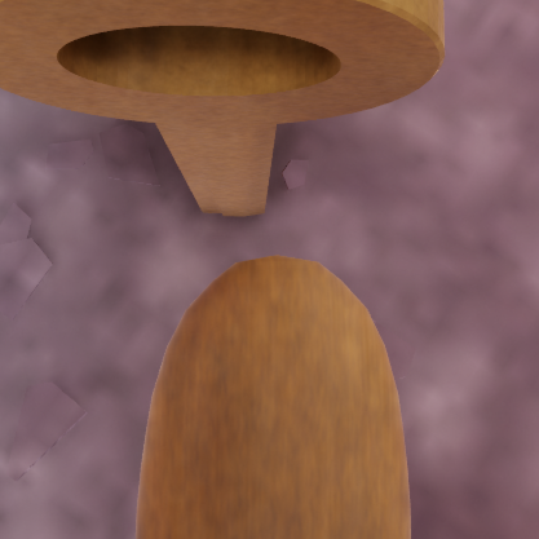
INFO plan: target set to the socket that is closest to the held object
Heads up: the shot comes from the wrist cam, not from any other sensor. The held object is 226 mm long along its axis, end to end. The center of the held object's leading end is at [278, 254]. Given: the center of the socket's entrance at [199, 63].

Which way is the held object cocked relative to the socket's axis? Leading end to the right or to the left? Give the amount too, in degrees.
1° left
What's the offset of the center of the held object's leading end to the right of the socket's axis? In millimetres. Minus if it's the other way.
9.1
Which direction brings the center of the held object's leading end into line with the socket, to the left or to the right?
left
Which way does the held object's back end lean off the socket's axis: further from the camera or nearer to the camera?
further
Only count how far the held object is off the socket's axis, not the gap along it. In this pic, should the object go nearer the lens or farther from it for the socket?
Nearer
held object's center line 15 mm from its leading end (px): [276, 395]
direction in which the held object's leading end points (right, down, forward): [0.01, -0.99, 0.14]
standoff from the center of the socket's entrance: 20.5 mm
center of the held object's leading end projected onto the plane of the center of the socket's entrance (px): [281, 75]
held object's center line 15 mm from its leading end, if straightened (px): [276, 395]
